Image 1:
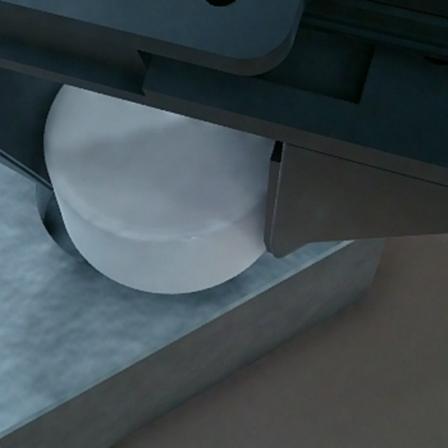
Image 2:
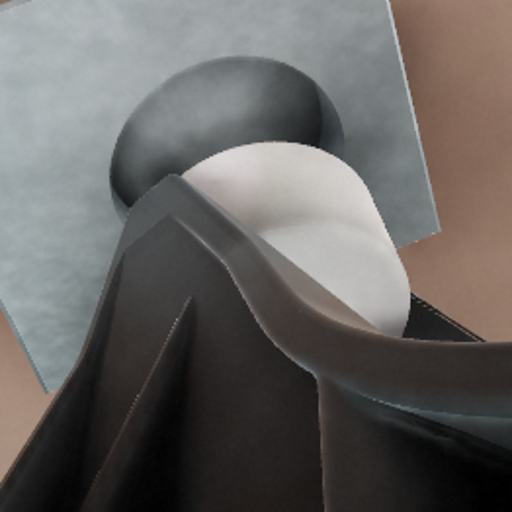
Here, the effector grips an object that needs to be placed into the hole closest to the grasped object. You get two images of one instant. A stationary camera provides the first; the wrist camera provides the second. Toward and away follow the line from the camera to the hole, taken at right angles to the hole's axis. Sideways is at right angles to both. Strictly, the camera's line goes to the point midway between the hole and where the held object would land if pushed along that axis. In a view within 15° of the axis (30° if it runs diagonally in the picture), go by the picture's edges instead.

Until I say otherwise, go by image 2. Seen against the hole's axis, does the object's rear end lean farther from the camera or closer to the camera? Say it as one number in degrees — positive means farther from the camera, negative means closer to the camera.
4

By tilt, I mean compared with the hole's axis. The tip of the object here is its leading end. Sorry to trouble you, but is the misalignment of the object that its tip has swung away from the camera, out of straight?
No

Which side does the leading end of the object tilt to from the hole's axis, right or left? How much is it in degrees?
right, 7°

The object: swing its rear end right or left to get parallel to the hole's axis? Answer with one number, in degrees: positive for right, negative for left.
7

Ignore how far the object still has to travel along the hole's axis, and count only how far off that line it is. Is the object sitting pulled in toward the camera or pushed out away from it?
Pushed out away from the camera, 9.4 mm.

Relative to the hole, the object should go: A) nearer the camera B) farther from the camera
A
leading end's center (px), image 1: (172, 189)
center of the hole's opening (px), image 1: (145, 183)
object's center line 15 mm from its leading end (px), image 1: (167, 143)
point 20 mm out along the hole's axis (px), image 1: (141, 111)
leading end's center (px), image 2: (260, 239)
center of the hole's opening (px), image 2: (231, 168)
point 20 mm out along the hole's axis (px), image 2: (263, 232)
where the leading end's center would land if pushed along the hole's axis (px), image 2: (246, 212)
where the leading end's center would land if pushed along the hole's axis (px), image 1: (172, 218)

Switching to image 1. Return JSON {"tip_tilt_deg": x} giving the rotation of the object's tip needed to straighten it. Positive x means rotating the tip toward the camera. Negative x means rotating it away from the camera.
{"tip_tilt_deg": 8}

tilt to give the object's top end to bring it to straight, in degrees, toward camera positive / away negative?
-8°
